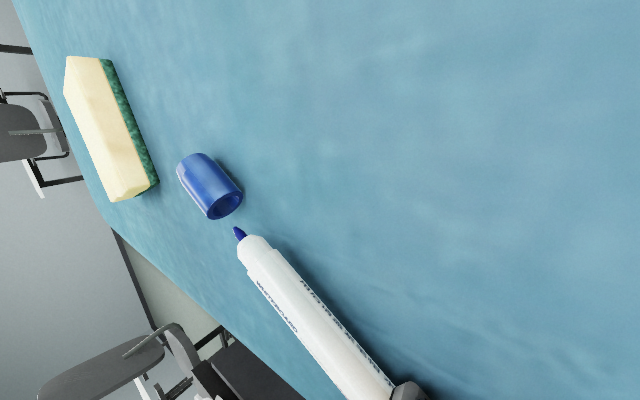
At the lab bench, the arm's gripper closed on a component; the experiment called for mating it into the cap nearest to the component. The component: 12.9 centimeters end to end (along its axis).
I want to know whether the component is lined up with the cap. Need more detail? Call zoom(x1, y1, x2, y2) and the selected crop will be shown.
zoom(150, 150, 280, 280)
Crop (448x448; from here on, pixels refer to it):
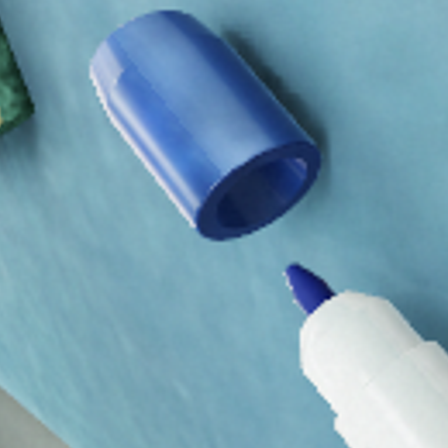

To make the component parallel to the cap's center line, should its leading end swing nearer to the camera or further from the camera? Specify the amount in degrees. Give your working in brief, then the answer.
If it were straight, the component would be seen about 67° from end-on
It's seen about 68° from end-on
Its back end leans 68 - 67 = 1° further from the camera, so its leading end points nearer to the camera
So: 1° further
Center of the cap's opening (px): (262, 193)
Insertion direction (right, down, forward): [-0.67, -0.70, 0.25]
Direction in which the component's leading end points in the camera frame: [-0.68, -0.69, 0.25]
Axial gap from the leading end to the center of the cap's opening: 12.1 mm
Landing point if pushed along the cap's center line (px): (238, 202)
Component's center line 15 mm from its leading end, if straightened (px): (360, 354)
